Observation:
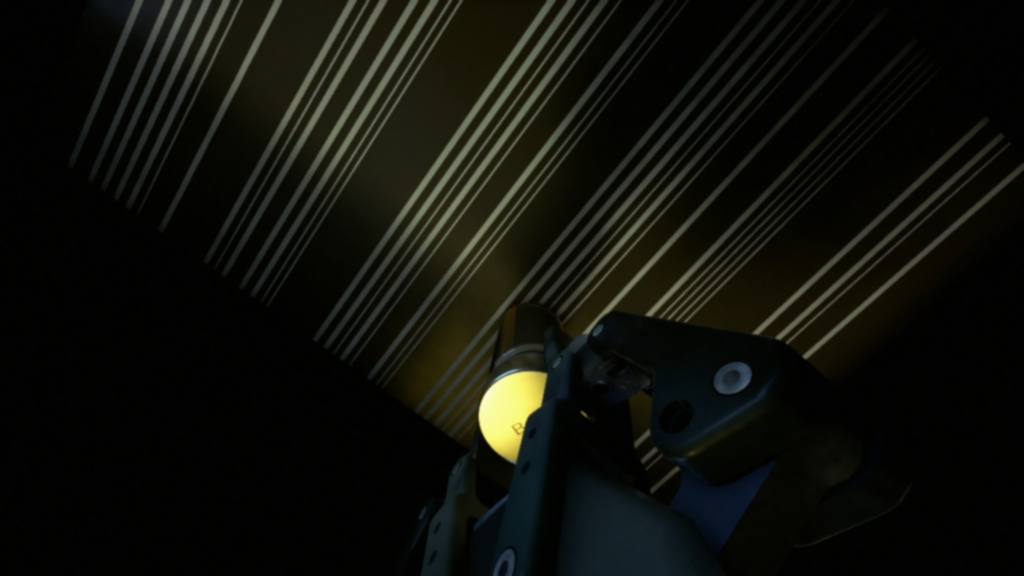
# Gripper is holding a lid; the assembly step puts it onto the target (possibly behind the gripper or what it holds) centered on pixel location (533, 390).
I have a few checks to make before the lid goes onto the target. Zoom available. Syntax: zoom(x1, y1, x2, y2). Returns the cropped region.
zoom(470, 340, 630, 500)
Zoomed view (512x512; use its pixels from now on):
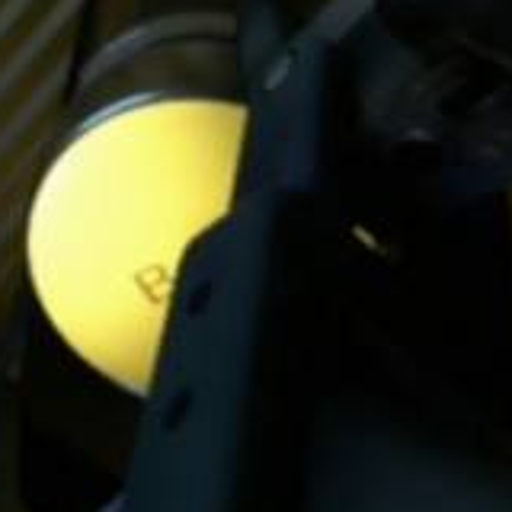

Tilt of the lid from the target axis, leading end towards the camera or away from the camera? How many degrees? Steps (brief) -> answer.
Leading end at [201, 193]
10 mm back along its center line: [200, 238]
If it were straight, that would be at [203, 239]
The difference has a component of 0.4 px towards the camera
At about 7.09 px/mm, that's 0.4 / 7.09 = 0.1 mm
Its tail end leans asin(0.1 / 10) = 1° that way, so its leading end points away from the camera
Answer: Away, 1°

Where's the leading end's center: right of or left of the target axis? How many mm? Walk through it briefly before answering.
Leading end at [201, 193], target at [203, 160]
Gap along the axis ≈ 8.6 mm
Pushed straight on, it lands at [200, 158]
Its miss has a component of 3.7 px left
Scale that way ≈ 6.99 px/mm
Offset = 3.7 / 6.99 = 0.5 mm
Answer: Left, 0.5 mm

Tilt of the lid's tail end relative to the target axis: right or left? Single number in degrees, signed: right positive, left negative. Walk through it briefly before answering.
Leading end at [201, 193]
10 mm back along its center line: [200, 238]
If it were straight, that would be at [203, 239]
The difference has a component of 3.7 px left
At about 8.01 px/mm, that's 3.7 / 8.01 = 0.5 mm
Its tail end leans asin(0.5 / 10) = 3° that way, so its leading end points right
Answer: -3

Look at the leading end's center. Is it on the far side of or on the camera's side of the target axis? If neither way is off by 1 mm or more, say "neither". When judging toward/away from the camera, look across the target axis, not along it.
neither

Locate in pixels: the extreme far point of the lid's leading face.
[208, 335]

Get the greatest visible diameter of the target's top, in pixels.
298 px

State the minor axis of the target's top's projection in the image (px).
267 px

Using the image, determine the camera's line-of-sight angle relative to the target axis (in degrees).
31°

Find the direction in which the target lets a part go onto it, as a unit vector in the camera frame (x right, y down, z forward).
[0.04, -0.22, 0.97]
